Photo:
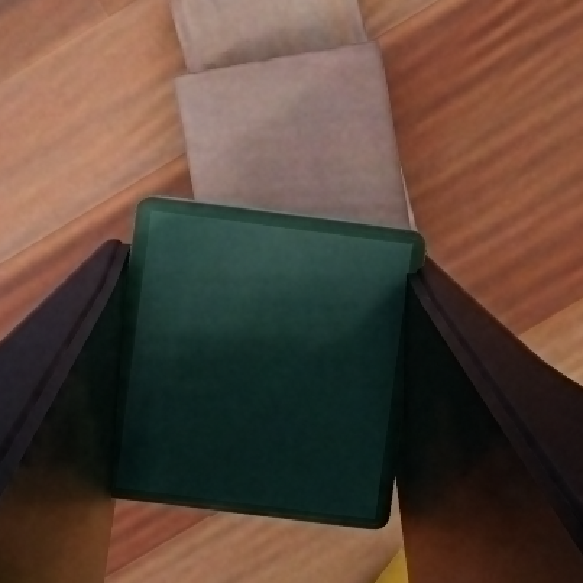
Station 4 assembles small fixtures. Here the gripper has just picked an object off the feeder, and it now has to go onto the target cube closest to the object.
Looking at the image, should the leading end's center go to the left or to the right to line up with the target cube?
right
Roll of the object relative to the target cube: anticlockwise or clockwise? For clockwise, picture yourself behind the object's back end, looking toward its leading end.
clockwise
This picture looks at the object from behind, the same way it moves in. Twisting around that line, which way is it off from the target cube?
Clockwise.
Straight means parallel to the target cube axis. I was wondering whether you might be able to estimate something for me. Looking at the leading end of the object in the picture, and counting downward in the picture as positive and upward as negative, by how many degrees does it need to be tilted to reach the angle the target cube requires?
-5°
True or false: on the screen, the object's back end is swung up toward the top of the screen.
True
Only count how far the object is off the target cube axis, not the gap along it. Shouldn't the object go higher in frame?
Yes
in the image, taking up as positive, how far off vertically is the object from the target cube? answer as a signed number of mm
-18.2 mm
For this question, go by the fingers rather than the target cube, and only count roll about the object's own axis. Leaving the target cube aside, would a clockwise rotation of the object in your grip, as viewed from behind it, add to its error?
Yes
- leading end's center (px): [257, 332]
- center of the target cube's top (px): [295, 166]
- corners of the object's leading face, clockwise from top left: [154, 194], [391, 225], [359, 468], [122, 439]
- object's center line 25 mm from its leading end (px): [262, 363]
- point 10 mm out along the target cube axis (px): [298, 171]
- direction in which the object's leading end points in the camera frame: [-0.03, -0.03, 1.00]
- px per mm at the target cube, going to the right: 7.4
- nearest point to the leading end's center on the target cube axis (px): [303, 179]
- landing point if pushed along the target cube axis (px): [254, 298]
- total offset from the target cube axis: 19.0 mm
